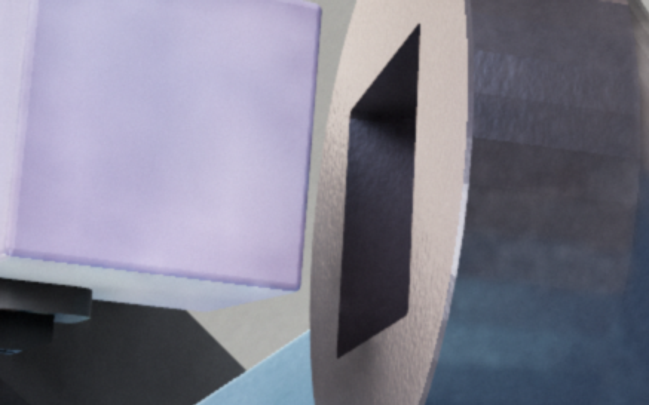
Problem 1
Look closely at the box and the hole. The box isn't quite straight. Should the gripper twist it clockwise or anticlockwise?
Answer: anticlockwise
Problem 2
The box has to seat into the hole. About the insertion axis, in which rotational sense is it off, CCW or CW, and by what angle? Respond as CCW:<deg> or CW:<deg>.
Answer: CW:5
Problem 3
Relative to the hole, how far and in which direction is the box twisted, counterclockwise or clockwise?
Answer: It's twisted 5° clockwise.
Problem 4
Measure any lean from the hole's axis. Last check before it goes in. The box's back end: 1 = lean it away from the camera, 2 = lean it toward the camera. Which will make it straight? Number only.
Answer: 1
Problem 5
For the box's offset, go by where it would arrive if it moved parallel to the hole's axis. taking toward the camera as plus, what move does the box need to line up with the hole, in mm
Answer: +4 mm
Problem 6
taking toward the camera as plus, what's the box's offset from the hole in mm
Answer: -4 mm
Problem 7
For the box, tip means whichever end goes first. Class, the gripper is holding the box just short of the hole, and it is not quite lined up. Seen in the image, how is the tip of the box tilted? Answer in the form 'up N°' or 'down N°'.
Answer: down 2°
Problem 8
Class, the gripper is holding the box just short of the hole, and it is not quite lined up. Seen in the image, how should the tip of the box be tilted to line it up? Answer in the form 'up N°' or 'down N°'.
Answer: up 2°
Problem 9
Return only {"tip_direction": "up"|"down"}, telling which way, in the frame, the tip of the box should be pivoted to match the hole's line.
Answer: {"tip_direction": "up"}
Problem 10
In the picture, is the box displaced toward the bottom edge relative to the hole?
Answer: No
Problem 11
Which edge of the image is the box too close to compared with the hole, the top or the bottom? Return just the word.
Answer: top
